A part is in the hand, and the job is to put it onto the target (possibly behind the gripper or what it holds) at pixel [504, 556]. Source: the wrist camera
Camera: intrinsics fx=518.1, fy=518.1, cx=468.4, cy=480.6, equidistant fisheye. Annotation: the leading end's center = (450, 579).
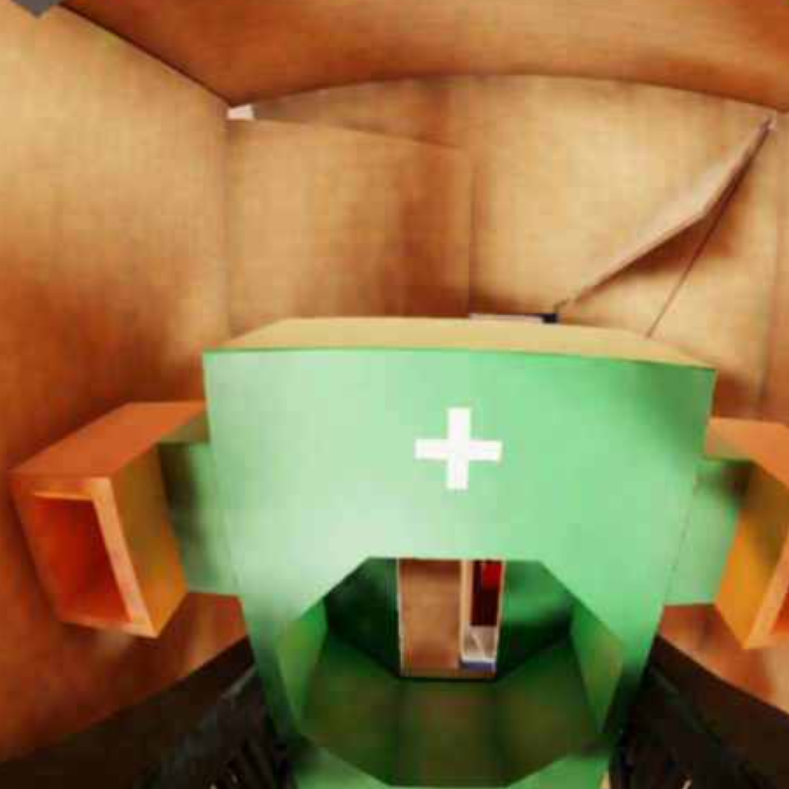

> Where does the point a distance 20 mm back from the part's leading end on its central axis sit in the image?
(449, 647)

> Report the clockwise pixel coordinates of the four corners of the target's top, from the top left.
(473, 469), (546, 471), (529, 628), (467, 628)

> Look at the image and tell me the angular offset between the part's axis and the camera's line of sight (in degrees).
34

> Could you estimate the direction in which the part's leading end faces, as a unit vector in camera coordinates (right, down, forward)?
[-0.03, -0.40, 0.92]

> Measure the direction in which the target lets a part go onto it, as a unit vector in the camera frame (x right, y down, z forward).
[-0.02, -0.39, 0.92]

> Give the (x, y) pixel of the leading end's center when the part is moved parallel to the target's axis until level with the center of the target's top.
(450, 543)

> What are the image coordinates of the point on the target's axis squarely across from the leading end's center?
(509, 594)

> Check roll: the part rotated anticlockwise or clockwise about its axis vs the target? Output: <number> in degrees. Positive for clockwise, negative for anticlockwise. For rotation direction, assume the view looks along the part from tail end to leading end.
1

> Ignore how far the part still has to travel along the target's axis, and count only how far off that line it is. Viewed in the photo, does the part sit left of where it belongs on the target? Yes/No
Yes

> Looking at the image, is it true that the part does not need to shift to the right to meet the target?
No

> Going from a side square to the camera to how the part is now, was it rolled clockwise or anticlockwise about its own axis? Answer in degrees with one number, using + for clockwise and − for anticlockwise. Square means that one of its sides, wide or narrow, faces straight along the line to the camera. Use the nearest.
1

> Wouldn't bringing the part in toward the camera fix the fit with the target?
No

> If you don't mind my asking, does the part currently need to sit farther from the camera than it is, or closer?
farther
